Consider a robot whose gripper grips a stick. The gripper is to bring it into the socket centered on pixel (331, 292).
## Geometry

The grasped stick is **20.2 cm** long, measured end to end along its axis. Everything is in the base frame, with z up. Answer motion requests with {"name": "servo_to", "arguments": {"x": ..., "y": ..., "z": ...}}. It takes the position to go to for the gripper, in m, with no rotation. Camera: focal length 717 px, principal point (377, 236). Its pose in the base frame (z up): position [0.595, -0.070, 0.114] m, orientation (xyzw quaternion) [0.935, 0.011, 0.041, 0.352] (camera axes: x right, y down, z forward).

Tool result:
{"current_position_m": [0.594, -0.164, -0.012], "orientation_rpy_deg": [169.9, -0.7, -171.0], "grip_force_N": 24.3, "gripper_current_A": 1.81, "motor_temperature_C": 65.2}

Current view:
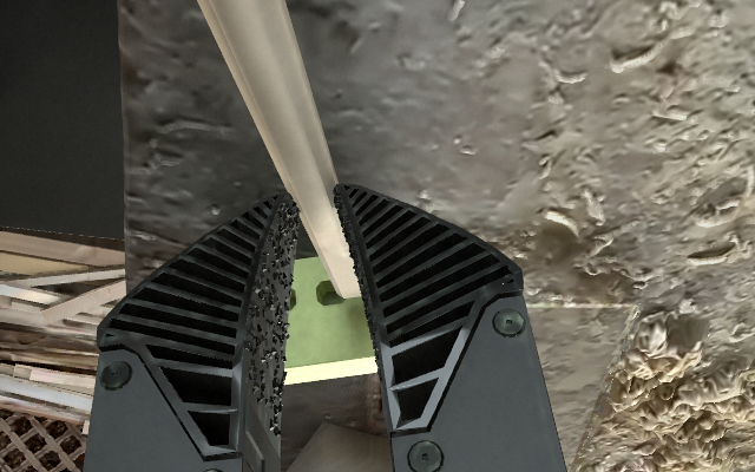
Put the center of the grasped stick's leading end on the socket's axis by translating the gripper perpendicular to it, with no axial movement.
{"name": "servo_to", "arguments": {"x": 0.585, "y": -0.164, "z": -0.014}}
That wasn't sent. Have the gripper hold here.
{"name": "servo_to", "arguments": {"x": 0.594, "y": -0.164, "z": -0.012}}
